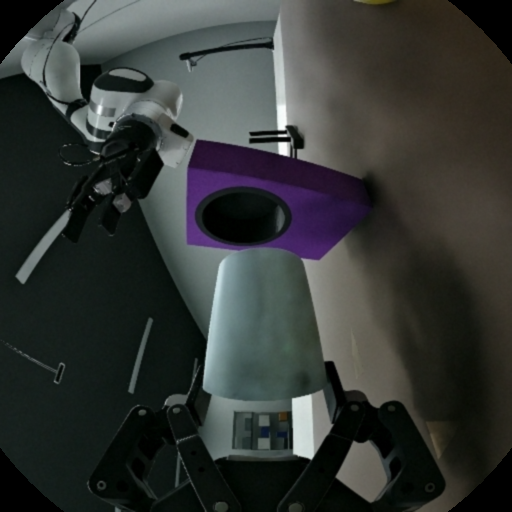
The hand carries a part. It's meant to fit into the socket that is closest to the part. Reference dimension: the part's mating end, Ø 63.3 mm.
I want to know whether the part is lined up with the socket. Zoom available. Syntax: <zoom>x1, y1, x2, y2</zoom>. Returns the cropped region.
<zoom>110, 140, 420, 450</zoom>
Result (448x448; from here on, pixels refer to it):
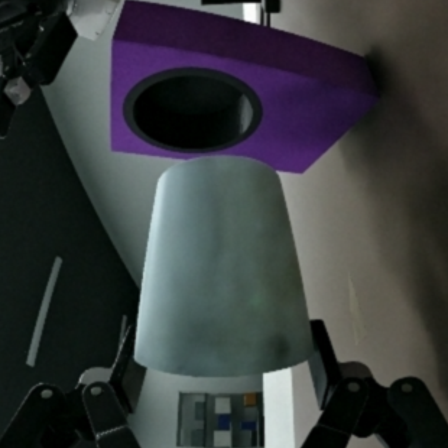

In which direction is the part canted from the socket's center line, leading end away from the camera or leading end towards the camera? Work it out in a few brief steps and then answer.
If it were straight, the part would be seen about 63° from end-on
It's seen about 69° from end-on
Its tail end leans 69 - 63 = 6° away from the camera, so its leading end points towards the camera
=> Towards

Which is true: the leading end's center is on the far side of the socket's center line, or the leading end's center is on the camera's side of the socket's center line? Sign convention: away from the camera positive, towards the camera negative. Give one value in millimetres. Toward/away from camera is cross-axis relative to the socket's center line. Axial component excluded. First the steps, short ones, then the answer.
Leading end at [219, 176], socket at [192, 117]
Gap along the axis ≈ 35.7 mm
Pushed straight in, it lands at [217, 116]
Its miss has a component of 0.8 px towards the camera
Scale that way ≈ 1.13 px/mm
Offset = 0.8 / 1.13 = 0.7 mm
=> -0.7

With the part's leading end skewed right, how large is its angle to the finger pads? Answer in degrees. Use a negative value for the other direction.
1
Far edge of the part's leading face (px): [217, 194]
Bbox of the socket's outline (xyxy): [132, 75, 252, 148]
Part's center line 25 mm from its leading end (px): [220, 227]
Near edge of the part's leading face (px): [221, 152]
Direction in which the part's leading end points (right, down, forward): [-0.02, -0.92, 0.39]
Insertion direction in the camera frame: [-0.01, -0.88, 0.47]
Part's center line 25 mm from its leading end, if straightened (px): [220, 226]
